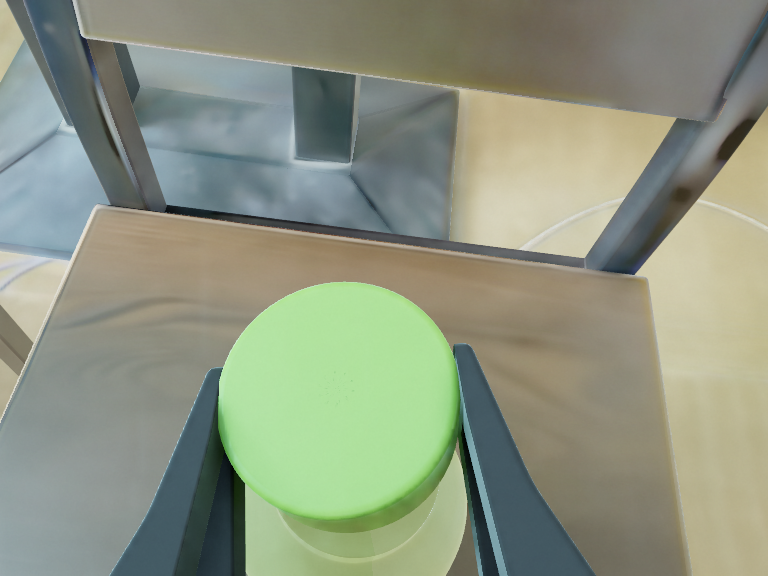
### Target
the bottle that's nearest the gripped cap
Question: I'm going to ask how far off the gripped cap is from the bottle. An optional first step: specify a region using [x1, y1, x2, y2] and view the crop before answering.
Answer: [160, 206, 530, 576]
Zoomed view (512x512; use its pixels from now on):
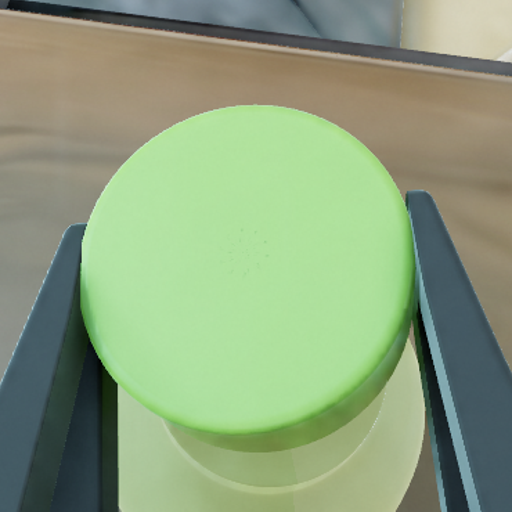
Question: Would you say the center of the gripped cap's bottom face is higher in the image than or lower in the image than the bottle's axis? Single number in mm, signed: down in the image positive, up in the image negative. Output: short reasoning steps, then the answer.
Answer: Lower end at (263, 295), bottle at (271, 358)
Gap along the axis ≈ 14.9 mm
Pushed straight on, it lands at (260, 321)
Its miss has a component of 37.5 px up in the image
Scale that way ≈ 5.7 px/mm
Offset = 37.5 / 5.7 = 6.6 mm
So: -6.6
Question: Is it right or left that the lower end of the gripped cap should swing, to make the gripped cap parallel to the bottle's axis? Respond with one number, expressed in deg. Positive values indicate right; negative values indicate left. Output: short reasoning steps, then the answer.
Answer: Lower end at (263, 295)
20 mm back along its center line: (245, 257)
If it were straight, that would be at (269, 253)
The difference has a component of 23.9 px left
At about 7.03 px/mm, that's 23.9 / 7.03 = 3.4 mm
Its top leans asin(3.4 / 20) = 10° that way, so its lower end points right
So: -10
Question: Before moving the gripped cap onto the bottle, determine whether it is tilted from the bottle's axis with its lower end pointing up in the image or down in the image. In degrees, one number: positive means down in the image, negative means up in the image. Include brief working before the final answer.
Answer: Lower end at (263, 295)
20 mm back along its center line: (245, 257)
If it were straight, that would be at (269, 253)
The difference has a component of 3.9 px down in the image
At about 6.69 px/mm, that's 3.9 / 6.69 = 0.6 mm
Its top leans asin(0.6 / 20) = 2° that way, so its lower end points up in the image
So: -2
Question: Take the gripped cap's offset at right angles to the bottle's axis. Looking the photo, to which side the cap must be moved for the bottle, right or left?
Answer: Right
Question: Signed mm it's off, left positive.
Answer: 2.1 mm
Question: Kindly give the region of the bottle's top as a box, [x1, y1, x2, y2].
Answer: [150, 245, 389, 488]
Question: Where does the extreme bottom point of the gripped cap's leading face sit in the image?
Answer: (260, 453)
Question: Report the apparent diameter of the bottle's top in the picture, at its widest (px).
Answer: 243 px
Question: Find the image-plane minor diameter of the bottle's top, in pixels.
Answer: 238 px
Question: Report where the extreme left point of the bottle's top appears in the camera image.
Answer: (150, 356)
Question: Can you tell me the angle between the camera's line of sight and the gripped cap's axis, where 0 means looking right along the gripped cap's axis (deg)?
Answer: 17°
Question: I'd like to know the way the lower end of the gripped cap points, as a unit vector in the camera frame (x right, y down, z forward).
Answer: [0.08, 0.45, 0.89]
